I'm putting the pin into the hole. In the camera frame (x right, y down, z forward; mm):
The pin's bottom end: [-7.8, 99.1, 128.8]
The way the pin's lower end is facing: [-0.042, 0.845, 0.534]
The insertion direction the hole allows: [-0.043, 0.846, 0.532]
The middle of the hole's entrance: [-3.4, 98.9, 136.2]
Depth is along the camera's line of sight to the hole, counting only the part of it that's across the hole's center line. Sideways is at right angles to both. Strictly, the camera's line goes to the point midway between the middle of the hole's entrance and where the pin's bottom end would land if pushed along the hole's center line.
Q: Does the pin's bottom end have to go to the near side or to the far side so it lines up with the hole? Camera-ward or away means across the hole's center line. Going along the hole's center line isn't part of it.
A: Far side

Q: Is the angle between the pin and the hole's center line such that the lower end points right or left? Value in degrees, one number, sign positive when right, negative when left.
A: 0.1

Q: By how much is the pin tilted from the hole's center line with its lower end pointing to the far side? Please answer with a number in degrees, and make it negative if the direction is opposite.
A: 0.1

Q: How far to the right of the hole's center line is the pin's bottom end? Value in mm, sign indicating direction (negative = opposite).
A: -4.4
